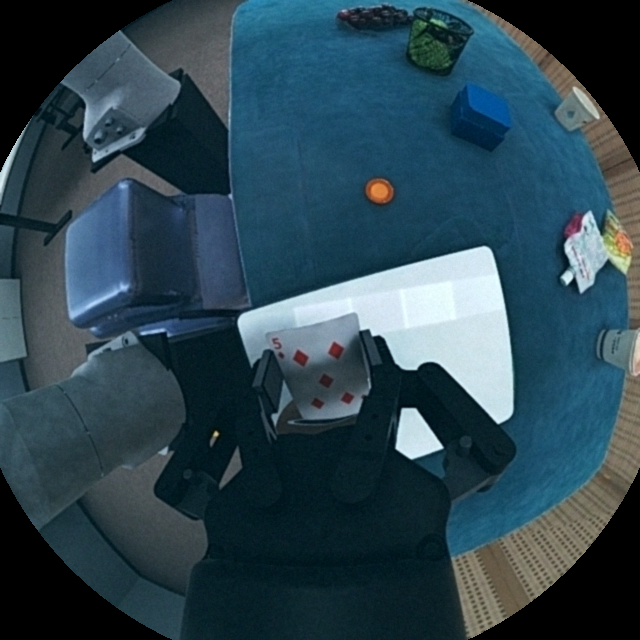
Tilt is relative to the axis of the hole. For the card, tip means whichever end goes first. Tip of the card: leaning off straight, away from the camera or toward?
Away
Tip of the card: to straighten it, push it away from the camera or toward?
Toward
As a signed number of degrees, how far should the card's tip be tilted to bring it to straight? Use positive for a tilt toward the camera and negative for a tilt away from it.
+4°
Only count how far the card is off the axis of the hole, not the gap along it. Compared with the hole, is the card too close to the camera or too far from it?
Too close
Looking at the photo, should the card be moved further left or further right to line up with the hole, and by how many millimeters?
Further left, 8 mm
